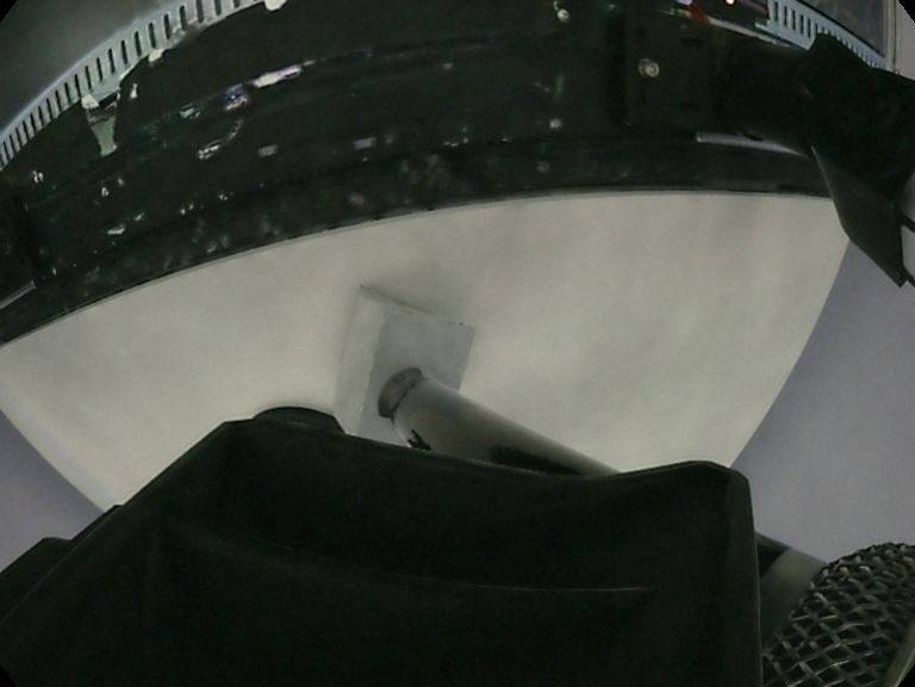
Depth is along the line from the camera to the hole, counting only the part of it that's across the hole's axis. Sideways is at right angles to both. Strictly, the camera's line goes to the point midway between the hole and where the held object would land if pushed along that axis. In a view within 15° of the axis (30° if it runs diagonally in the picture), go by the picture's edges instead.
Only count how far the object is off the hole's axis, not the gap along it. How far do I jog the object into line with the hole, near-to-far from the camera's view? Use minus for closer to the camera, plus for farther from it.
-4.1 mm
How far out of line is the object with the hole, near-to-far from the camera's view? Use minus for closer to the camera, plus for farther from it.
+4.1 mm
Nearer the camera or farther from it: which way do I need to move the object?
Nearer the camera.
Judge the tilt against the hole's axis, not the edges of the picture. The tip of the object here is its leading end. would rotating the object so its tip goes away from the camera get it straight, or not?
no
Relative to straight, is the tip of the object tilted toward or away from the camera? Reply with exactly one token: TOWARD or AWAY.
AWAY
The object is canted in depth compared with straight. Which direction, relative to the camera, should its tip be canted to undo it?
Toward the camera
